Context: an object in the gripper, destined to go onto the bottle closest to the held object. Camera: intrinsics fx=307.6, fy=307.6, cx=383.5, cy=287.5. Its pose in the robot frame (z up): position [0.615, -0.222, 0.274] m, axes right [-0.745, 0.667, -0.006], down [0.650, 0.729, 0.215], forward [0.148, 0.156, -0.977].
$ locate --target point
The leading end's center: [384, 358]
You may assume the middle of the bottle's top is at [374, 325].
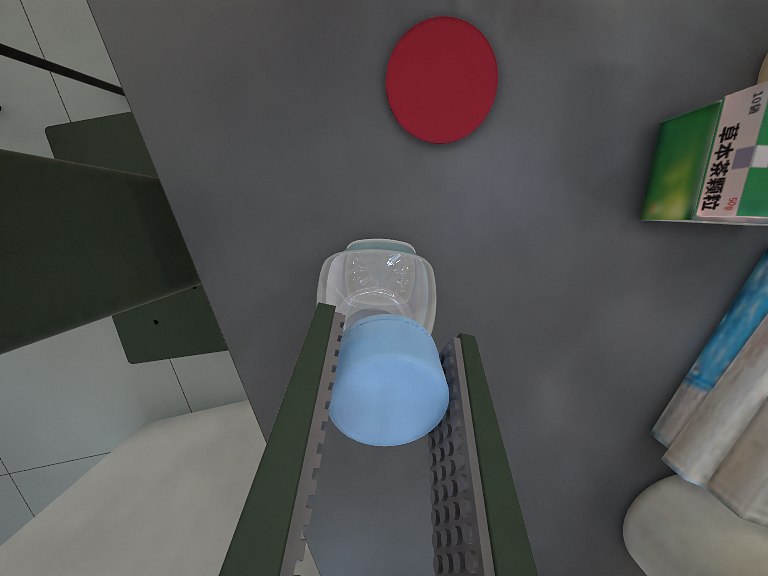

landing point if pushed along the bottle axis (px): [385, 318]
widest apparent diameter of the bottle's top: 79 px
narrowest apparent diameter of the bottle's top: 74 px
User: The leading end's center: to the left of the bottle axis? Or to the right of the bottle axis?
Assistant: right
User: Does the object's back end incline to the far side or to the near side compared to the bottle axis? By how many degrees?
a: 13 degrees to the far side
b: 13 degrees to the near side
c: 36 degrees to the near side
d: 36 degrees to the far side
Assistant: a
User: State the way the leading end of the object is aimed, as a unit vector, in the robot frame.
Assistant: [-0.11, -0.21, -0.97]
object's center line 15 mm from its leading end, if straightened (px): [384, 383]
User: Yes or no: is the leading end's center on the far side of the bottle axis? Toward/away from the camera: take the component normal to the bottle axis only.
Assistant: no
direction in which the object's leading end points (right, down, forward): [-0.05, -0.43, 0.90]
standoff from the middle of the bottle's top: 38.0 mm
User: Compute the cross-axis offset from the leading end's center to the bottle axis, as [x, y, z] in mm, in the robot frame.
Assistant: [5.3, -1.0, 0.0]
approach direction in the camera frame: [0.01, -0.22, 0.98]
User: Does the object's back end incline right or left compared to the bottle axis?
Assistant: right
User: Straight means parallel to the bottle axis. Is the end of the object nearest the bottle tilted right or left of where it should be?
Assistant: left
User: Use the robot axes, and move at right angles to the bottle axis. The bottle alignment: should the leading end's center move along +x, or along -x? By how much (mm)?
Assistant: +x, 5.3 mm
